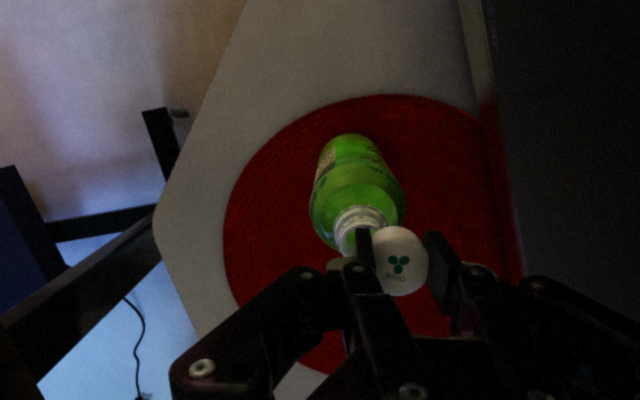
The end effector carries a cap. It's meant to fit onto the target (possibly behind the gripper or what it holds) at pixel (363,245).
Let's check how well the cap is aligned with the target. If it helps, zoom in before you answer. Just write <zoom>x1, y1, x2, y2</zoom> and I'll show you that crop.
<zoom>310, 180, 480, 350</zoom>
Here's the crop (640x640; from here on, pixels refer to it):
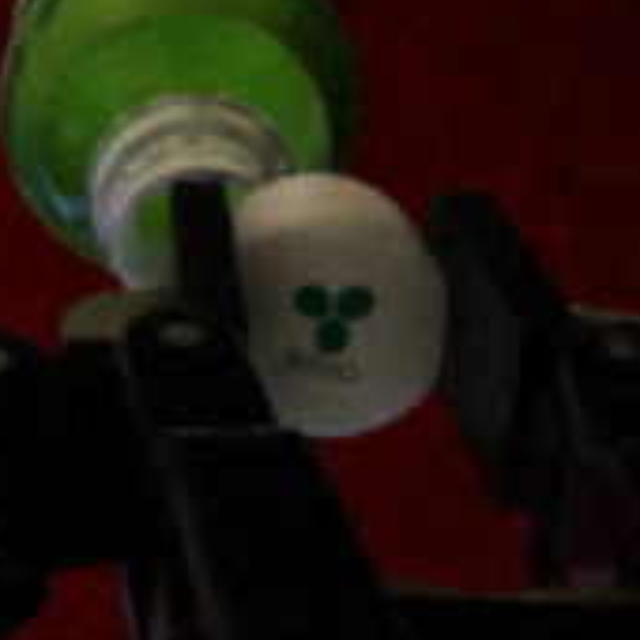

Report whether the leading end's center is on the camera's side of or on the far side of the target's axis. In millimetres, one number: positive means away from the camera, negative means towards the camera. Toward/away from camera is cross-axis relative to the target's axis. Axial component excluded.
3.9

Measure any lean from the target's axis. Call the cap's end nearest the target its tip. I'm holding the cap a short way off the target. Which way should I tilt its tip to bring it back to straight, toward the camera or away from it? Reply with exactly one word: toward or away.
toward

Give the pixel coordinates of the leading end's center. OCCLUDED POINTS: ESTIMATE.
(311, 277)

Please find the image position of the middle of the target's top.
(200, 248)

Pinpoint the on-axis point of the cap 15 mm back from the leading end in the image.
(329, 322)

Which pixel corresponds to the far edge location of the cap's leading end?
(335, 376)

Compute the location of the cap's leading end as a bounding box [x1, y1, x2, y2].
[199, 170, 424, 379]

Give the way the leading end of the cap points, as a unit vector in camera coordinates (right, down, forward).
[0.05, -0.22, 0.97]

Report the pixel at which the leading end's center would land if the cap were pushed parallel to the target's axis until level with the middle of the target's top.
(302, 250)

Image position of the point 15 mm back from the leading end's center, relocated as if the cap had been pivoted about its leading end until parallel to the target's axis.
(329, 333)
